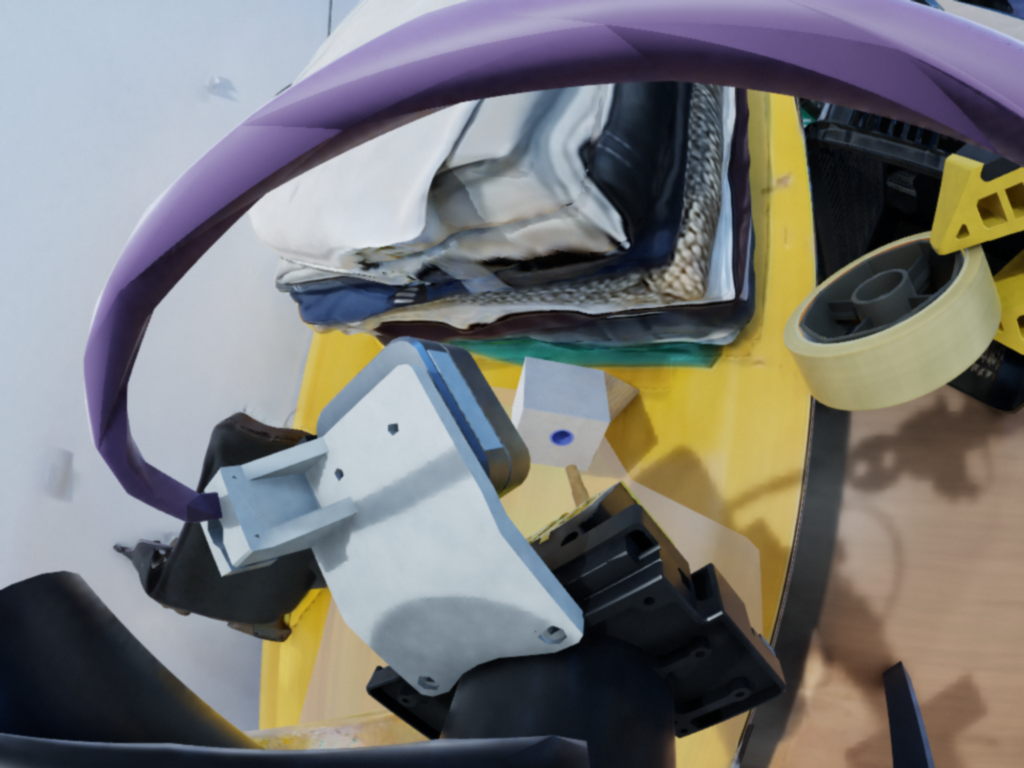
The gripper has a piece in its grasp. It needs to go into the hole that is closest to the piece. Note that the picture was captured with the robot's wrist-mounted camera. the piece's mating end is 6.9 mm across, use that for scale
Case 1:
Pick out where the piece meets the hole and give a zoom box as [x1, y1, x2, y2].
[520, 410, 630, 520]
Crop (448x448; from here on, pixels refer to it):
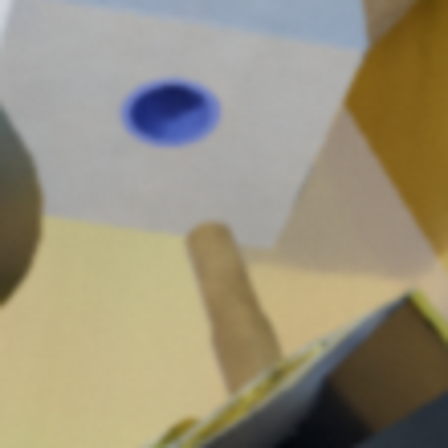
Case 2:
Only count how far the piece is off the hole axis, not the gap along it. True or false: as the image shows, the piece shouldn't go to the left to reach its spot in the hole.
False
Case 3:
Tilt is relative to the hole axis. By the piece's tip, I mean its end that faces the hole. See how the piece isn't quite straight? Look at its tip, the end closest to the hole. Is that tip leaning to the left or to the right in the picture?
Left
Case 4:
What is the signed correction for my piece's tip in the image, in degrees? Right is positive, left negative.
13.8°
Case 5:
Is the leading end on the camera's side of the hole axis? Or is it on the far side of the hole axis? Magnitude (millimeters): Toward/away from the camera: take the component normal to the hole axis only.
2.3 mm to the camera's side
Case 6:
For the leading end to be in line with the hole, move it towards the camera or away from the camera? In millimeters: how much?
2.3 mm away
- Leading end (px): (206, 233)
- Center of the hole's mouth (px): (170, 113)
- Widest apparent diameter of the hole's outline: 81 px
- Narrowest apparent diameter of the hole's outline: 54 px
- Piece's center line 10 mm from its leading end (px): (230, 303)
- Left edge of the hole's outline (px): (130, 115)
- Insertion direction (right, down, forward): [0.05, -0.66, 0.75]
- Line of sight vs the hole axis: 47.3 degrees
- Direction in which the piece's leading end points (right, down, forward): [-0.19, -0.66, 0.73]
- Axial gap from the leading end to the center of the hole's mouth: 20.8 mm
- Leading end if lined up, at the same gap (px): (174, 248)
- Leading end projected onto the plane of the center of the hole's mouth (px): (200, 99)
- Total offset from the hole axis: 4.3 mm
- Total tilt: 14.0 degrees
